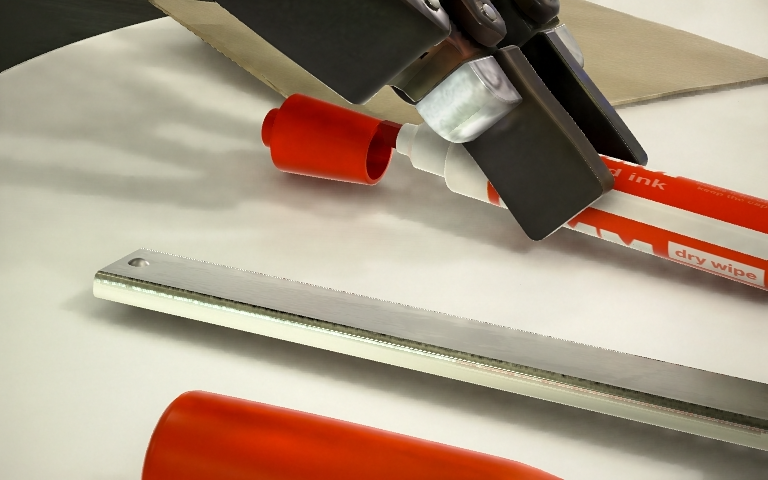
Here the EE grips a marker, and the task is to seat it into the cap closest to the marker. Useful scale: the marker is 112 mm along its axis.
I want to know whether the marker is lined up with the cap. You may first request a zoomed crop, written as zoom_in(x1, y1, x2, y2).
zoom_in(320, 20, 500, 200)
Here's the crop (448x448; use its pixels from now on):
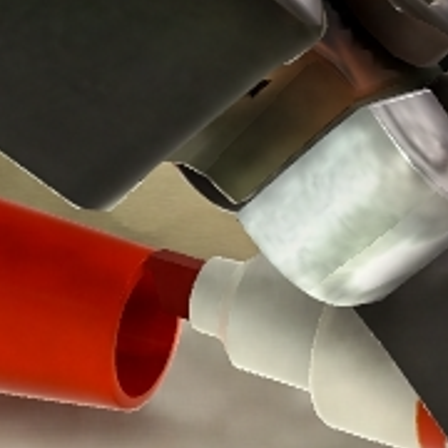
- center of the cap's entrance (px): (146, 332)
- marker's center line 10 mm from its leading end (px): (251, 296)
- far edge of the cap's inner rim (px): (174, 338)
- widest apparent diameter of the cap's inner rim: 133 px
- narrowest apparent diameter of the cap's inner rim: 56 px
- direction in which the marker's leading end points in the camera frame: [-0.88, -0.28, 0.40]
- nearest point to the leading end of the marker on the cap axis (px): (150, 332)
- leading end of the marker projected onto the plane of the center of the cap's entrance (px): (149, 266)
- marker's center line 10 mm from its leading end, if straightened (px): (251, 290)
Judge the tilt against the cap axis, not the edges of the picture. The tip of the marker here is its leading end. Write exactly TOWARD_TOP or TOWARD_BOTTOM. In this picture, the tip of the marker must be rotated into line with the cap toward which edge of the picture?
TOWARD_BOTTOM
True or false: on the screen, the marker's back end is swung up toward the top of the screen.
False
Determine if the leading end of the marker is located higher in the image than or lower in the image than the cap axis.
higher
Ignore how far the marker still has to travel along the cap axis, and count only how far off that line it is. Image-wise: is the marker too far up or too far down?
Too far up
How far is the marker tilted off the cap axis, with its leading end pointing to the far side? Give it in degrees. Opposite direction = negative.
-1
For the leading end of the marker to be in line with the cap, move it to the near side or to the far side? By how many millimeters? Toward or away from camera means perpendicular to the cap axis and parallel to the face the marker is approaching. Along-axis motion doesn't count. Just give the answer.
far side, 2.7 mm
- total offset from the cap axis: 6.4 mm
